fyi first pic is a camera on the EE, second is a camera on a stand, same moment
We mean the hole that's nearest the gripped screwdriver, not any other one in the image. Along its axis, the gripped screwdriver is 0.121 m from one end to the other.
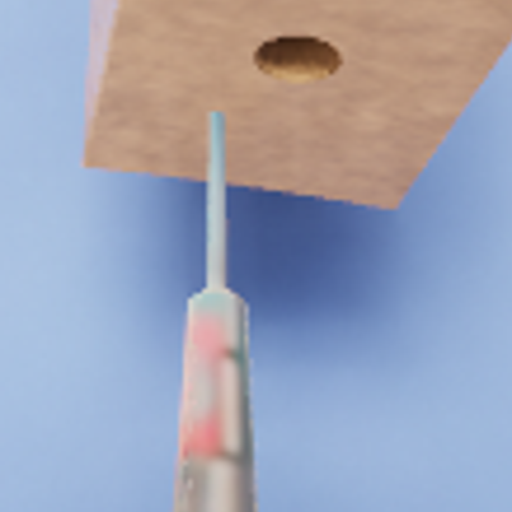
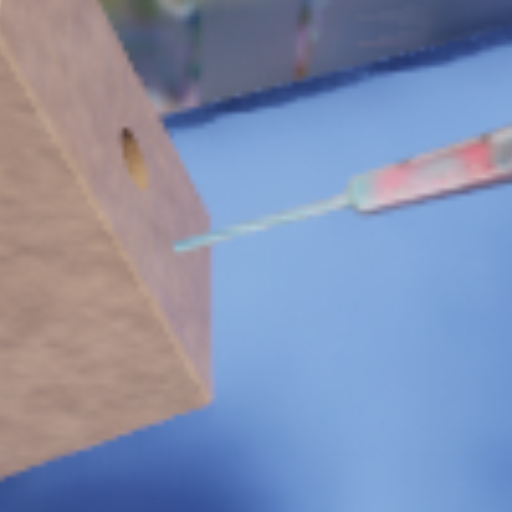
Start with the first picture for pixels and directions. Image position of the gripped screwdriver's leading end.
(217, 114)
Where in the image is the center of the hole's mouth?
(297, 58)
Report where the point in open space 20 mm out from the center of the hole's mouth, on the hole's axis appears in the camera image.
(303, 249)
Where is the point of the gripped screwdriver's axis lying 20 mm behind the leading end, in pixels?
(217, 310)
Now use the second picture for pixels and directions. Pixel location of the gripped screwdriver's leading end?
(174, 248)
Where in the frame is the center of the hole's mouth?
(133, 158)
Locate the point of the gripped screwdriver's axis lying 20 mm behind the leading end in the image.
(363, 195)
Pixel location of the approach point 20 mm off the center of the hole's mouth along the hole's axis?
(320, 96)
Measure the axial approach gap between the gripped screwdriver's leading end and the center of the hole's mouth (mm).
0.8 mm
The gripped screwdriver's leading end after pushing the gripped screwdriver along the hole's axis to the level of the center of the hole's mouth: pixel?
(167, 250)
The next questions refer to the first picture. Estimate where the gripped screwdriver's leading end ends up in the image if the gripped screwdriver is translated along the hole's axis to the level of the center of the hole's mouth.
(217, 108)
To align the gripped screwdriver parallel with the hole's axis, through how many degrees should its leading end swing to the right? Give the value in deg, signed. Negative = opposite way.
0
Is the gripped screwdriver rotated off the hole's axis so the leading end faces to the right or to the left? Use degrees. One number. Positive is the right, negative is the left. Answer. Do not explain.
0
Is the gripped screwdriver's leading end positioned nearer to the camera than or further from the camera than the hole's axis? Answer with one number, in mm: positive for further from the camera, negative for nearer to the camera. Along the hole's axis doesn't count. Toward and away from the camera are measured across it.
7.5
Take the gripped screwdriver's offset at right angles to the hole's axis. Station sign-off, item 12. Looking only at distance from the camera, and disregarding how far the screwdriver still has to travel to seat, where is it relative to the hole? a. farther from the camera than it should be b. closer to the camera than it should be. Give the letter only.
a
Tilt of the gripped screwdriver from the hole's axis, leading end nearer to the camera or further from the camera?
nearer
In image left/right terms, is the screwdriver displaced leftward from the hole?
Yes
